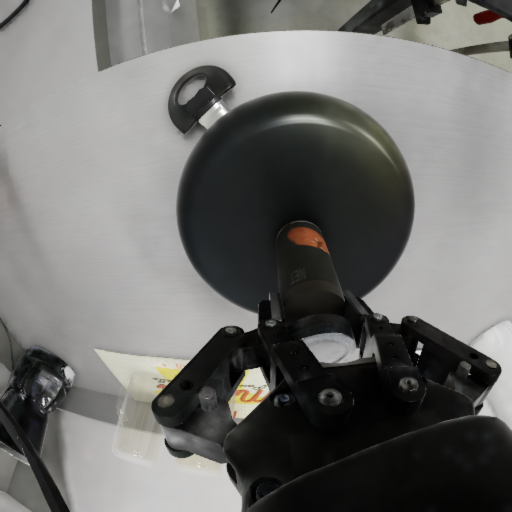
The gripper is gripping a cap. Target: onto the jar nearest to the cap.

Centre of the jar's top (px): [314, 316]
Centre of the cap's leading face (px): [316, 335]
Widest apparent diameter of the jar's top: 68 px
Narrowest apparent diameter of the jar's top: 46 px
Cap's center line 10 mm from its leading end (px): [319, 350]
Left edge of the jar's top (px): [280, 323]
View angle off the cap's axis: 58°
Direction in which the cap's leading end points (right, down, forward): [-0.02, -0.64, 0.77]
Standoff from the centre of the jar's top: 12 mm
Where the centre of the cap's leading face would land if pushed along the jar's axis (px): [313, 320]
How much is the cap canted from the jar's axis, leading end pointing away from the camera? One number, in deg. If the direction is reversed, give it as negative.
-7
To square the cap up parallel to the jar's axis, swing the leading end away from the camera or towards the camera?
Away
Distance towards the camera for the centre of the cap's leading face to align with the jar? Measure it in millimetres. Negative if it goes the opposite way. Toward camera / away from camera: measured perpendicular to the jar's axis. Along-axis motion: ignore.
3
